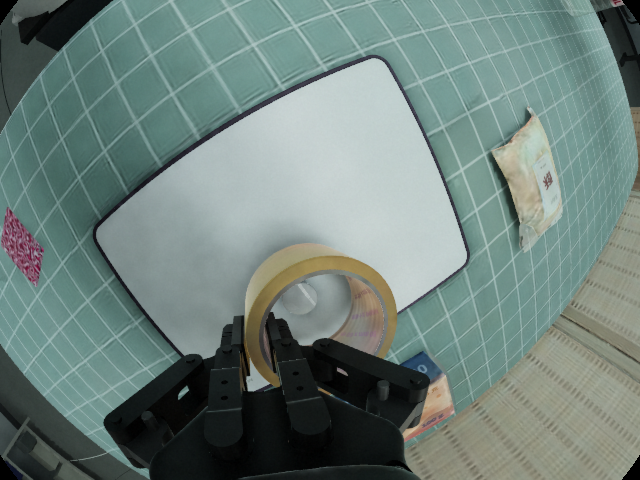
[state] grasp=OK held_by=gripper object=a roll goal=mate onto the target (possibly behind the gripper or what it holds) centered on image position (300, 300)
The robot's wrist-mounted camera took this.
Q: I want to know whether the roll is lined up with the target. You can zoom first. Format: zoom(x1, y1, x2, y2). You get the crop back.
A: zoom(210, 220, 380, 390)
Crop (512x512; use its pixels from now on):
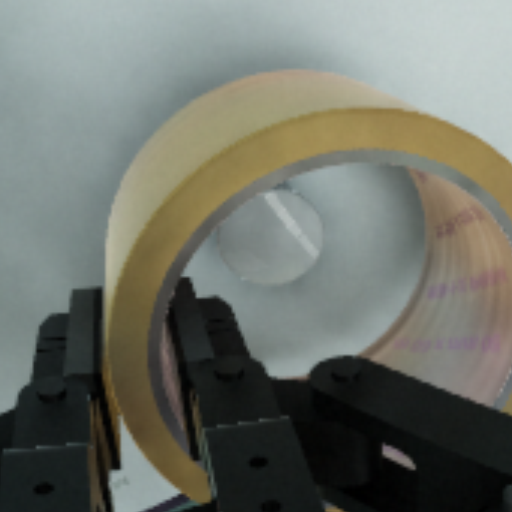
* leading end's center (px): (291, 251)
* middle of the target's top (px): (272, 243)
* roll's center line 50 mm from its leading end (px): (345, 333)
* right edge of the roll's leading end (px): (457, 196)
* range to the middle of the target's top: 21.6 cm
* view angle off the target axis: 27°
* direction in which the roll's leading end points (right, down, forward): [-0.26, -0.11, 0.96]
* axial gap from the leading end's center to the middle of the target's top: 8.1 mm
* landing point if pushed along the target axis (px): (287, 237)
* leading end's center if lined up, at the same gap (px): (276, 257)
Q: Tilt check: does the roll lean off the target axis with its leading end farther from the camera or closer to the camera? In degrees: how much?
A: farther, 6°
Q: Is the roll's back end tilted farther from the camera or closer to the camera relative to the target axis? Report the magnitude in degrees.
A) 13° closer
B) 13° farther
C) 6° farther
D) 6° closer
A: D
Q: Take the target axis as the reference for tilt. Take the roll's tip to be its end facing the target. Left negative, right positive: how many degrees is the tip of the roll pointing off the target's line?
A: -6°
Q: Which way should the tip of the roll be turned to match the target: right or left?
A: Right
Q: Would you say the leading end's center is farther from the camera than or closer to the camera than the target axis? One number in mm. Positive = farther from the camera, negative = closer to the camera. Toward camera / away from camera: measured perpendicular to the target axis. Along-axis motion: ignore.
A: -0.5
